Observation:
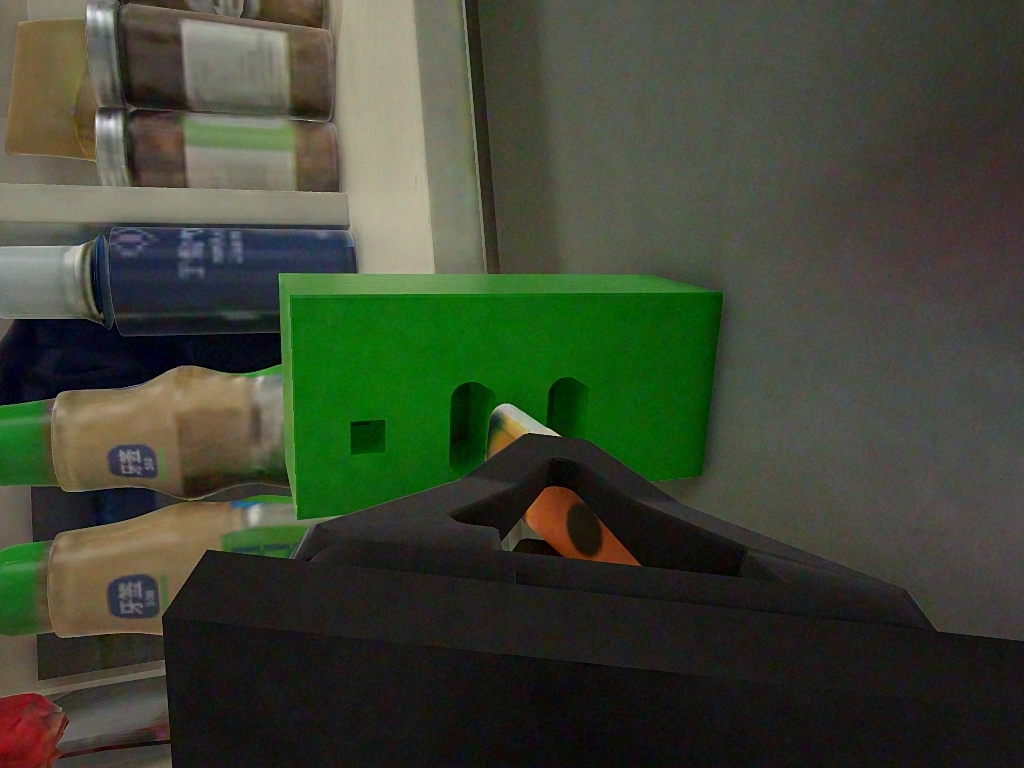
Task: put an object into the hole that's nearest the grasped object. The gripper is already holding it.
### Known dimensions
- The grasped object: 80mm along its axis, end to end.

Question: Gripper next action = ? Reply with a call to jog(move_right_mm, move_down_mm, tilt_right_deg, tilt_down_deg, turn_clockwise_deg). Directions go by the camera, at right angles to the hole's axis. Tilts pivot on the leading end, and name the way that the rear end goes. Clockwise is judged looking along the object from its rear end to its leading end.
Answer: jog(-2.2, 0.8, -14, -8, 0)
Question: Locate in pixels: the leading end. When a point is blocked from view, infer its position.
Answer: (500, 445)
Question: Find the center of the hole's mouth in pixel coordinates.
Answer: (472, 429)
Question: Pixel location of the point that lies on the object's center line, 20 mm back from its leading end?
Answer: (552, 485)
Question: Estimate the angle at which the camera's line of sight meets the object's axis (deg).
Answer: 44
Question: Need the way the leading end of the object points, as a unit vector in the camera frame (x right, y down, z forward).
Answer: [-0.56, -0.36, 0.75]
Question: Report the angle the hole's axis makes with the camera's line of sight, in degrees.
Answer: 26
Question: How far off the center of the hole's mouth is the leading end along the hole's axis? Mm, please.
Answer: 15 mm
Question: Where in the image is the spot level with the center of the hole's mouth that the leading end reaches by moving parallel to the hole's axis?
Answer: (480, 425)
